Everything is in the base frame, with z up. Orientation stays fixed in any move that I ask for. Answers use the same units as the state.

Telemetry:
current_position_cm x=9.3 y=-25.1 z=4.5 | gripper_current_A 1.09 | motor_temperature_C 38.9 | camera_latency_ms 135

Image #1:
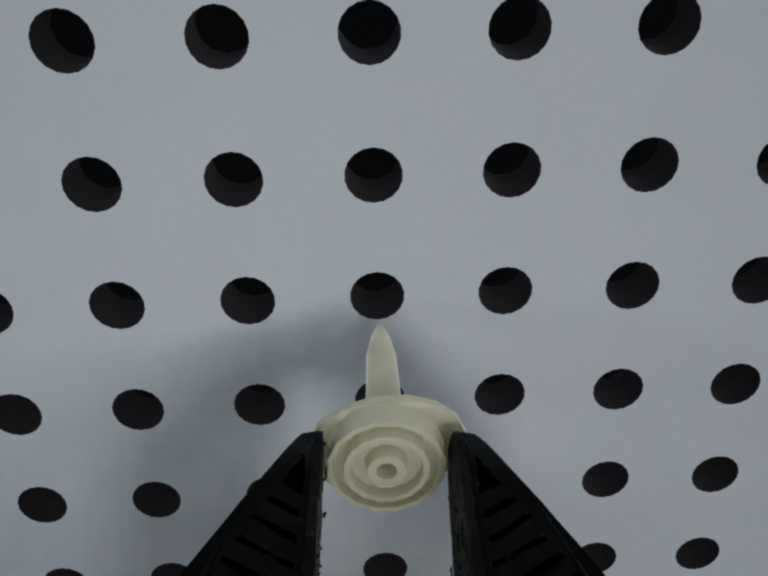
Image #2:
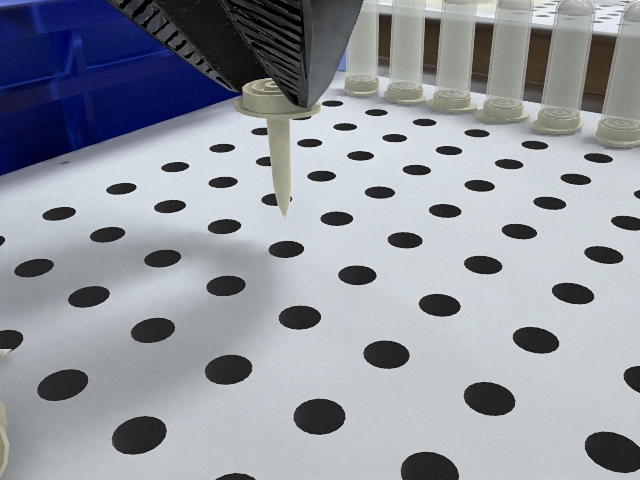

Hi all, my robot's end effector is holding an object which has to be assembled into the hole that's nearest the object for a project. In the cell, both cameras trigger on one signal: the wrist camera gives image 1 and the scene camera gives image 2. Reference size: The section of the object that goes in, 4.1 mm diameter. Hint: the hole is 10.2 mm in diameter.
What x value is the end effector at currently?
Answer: 9.3

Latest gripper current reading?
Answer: 1.09 A

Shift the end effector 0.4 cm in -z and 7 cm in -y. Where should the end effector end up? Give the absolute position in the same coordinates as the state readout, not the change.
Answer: x=9.3 y=-32.1 z=4.1

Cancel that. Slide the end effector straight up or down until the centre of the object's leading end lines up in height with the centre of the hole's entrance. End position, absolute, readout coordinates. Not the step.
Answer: x=9.3 y=-25.1 z=3.6
